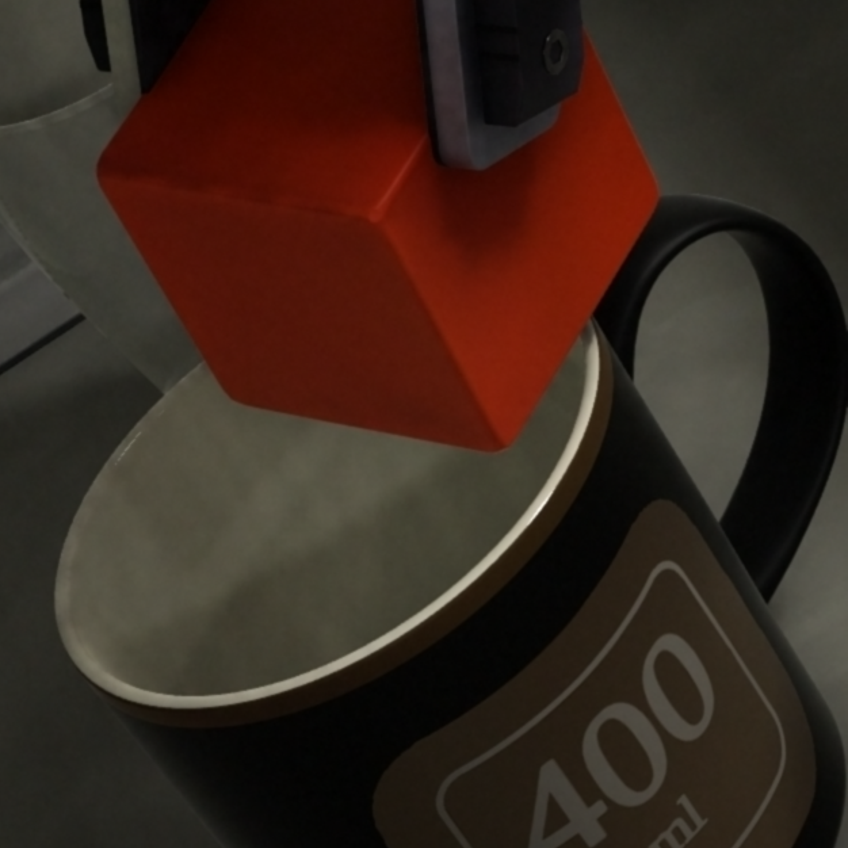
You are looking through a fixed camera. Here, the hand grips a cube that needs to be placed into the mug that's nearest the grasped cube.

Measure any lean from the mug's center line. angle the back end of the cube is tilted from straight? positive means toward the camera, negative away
+11°
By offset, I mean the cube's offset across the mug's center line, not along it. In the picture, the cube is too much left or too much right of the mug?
Too much right
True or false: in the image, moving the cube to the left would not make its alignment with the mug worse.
True
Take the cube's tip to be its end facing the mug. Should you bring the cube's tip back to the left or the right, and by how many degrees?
The right, 3°
